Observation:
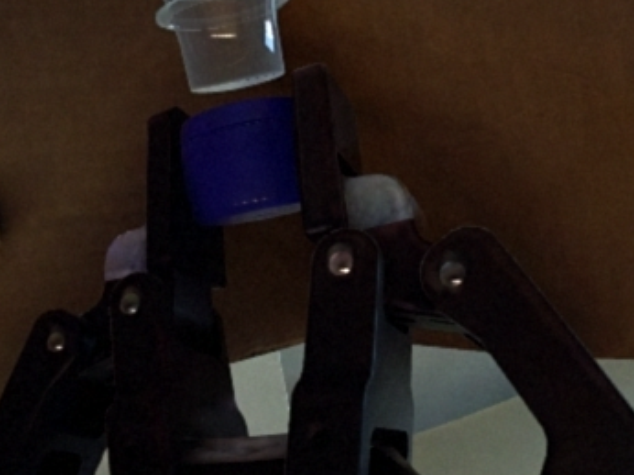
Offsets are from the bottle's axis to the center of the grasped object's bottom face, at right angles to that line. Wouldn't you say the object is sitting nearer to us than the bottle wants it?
Yes
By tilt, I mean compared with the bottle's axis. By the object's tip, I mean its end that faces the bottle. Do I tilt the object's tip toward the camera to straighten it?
Yes.
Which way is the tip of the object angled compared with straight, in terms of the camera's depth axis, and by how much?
Away from the camera, 7.0°
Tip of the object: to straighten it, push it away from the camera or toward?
Toward
